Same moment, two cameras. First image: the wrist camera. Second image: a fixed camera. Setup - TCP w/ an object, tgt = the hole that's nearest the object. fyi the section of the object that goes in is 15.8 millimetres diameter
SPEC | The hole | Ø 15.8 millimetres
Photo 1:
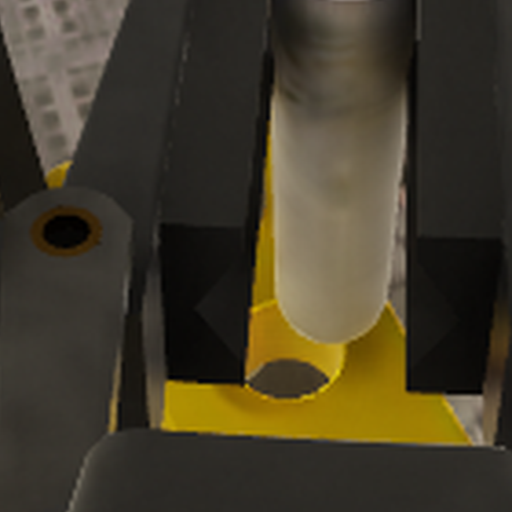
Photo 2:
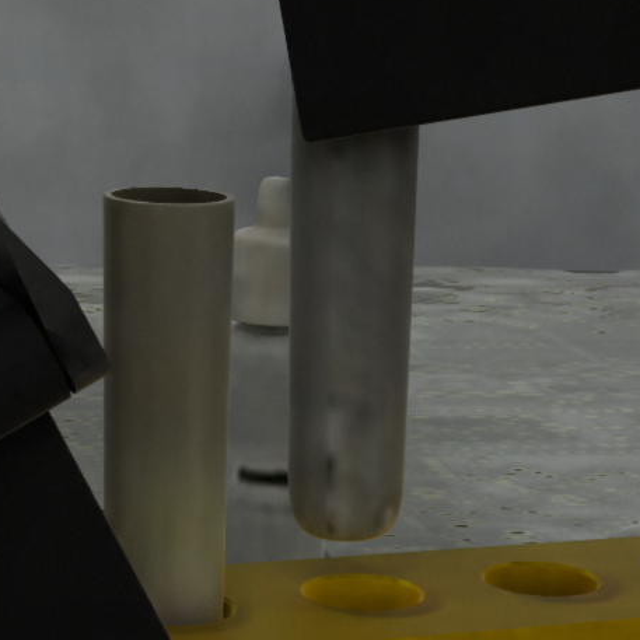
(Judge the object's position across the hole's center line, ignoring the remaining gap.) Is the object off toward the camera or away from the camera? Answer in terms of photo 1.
away from the camera
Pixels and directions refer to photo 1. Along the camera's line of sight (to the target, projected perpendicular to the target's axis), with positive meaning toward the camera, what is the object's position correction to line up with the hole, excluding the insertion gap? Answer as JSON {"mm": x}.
{"mm": 3}
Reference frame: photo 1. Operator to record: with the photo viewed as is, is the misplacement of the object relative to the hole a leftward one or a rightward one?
Rightward
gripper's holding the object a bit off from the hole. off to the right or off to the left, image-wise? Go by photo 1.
to the right
